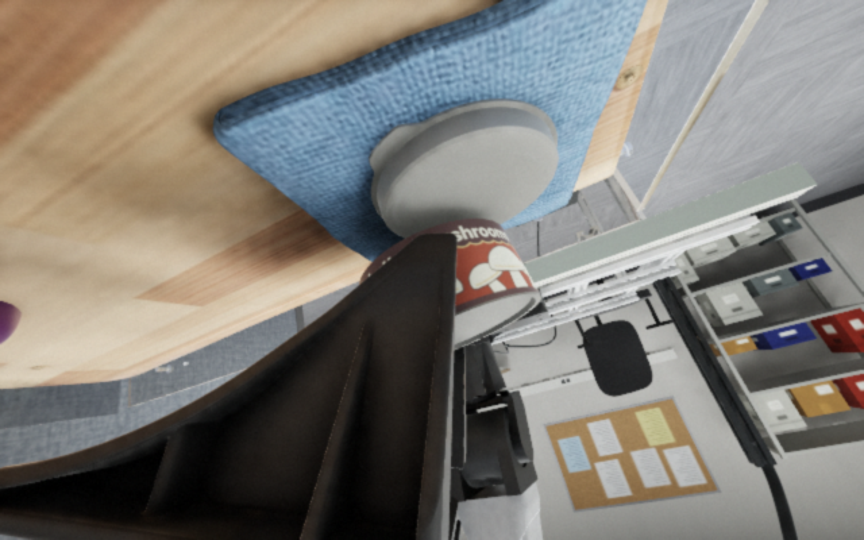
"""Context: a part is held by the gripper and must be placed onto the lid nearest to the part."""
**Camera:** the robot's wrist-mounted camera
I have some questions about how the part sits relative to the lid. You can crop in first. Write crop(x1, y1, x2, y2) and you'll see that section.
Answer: crop(210, 10, 620, 420)
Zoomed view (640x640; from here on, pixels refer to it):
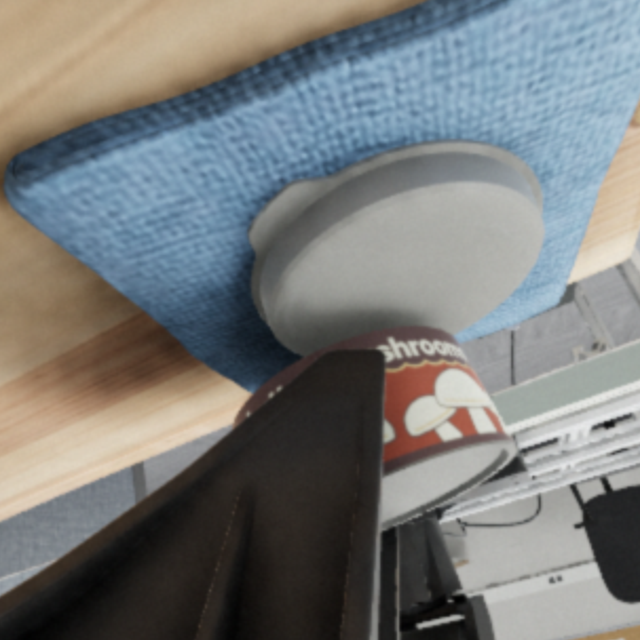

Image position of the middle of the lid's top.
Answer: [406, 297]

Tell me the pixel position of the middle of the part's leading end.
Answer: [350, 402]

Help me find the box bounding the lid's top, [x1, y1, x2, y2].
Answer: [268, 185, 547, 365]

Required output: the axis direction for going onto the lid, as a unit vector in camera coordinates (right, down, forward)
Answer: [-0.25, -0.90, 0.34]

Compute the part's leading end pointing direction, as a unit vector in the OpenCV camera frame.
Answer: [-0.36, -0.85, 0.39]

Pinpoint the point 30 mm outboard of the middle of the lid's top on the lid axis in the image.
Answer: [450, 418]

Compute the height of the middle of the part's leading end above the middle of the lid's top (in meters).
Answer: 0.010 m

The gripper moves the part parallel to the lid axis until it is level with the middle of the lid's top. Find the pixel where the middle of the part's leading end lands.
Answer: [341, 369]

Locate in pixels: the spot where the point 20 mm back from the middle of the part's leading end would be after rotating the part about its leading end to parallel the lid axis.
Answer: [370, 472]

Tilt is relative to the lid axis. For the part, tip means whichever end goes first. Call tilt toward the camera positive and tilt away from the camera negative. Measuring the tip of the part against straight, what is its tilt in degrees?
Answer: -2°

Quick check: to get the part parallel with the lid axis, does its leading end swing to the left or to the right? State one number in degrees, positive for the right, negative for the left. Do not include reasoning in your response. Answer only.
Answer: 7

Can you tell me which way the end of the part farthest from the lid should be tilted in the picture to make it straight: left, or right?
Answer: Left

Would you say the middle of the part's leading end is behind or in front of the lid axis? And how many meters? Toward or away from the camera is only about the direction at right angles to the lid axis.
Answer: Behind, 0.026 m
